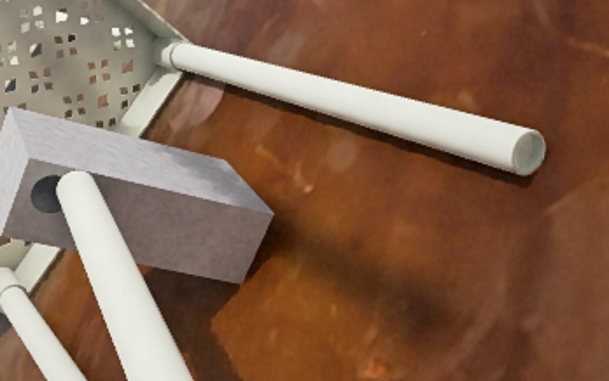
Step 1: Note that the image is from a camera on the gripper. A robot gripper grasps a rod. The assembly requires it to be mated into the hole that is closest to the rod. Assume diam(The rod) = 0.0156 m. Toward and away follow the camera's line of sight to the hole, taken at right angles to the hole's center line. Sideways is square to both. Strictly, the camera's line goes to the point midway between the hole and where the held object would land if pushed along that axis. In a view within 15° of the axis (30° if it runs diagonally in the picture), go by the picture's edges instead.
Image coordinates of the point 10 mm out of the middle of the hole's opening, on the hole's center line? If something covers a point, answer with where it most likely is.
(56, 207)

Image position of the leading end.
(76, 188)

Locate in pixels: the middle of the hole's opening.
(51, 194)

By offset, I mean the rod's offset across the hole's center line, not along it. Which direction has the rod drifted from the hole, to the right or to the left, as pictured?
It has drifted to the right.

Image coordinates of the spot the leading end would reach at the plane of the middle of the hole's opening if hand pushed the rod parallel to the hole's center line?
(76, 188)

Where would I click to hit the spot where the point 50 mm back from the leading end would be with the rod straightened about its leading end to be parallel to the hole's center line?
(109, 260)

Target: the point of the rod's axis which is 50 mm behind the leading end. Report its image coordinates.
(107, 259)

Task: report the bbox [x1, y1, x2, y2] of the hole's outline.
[30, 175, 72, 213]
